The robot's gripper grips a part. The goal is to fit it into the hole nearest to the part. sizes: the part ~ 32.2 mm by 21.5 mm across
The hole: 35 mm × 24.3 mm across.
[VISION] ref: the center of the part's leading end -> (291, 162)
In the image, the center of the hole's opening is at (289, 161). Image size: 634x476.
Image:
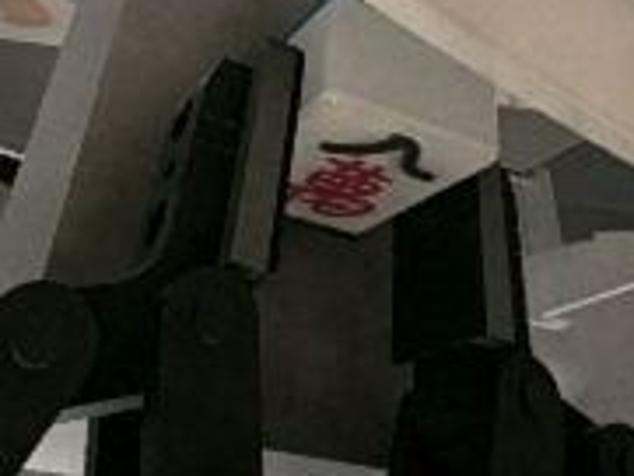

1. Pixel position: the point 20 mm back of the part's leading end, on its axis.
(345, 123)

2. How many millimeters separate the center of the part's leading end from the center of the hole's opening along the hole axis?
2.2 mm

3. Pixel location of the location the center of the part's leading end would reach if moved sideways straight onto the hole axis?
(295, 157)

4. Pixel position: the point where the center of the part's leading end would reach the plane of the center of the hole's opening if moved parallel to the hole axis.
(285, 166)

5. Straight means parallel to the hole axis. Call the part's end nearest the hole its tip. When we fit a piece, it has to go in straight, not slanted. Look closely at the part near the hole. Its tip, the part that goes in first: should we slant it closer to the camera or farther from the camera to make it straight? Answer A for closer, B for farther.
A

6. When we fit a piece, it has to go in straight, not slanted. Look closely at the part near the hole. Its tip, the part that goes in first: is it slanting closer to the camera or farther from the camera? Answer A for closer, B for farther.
B

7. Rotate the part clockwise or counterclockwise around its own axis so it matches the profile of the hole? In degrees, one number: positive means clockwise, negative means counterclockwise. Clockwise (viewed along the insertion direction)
0
